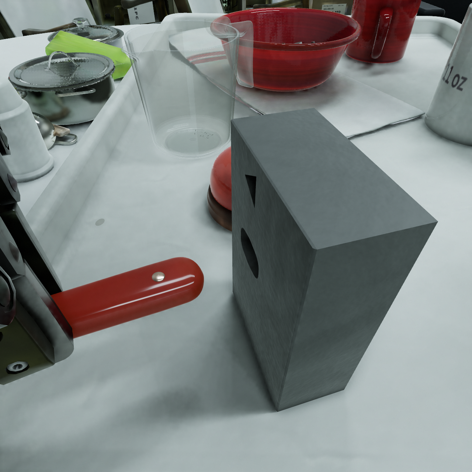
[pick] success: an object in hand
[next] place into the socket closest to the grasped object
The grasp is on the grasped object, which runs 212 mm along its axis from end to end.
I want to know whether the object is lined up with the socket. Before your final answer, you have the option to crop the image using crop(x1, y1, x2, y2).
crop(60, 140, 330, 410)
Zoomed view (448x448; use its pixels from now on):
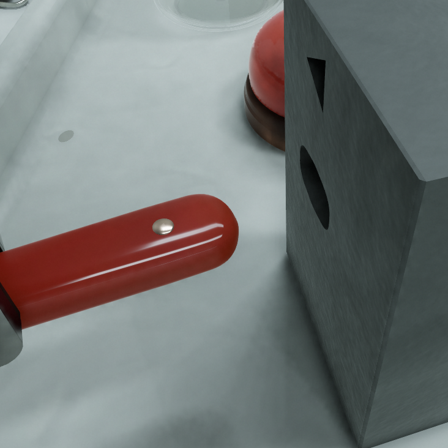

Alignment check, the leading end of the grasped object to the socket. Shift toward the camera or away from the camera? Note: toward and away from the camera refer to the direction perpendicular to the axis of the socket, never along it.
toward

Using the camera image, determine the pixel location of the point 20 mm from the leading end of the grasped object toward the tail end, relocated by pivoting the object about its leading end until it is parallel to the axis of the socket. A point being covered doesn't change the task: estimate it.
[148, 240]

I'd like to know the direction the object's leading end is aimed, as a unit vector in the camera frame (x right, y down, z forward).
[0.89, -0.24, 0.39]

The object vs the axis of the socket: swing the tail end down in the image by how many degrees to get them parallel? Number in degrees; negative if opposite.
-4

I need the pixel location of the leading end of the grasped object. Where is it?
[235, 220]

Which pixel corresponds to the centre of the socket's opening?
[313, 186]

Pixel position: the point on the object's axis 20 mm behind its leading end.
[150, 246]

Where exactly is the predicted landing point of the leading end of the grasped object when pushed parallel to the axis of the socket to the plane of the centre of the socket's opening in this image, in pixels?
[312, 202]

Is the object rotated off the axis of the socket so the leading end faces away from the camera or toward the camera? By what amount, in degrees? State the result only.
11° away

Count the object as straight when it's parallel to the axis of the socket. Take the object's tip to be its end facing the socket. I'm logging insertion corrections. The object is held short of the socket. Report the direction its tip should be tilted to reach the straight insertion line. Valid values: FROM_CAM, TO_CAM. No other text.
TO_CAM
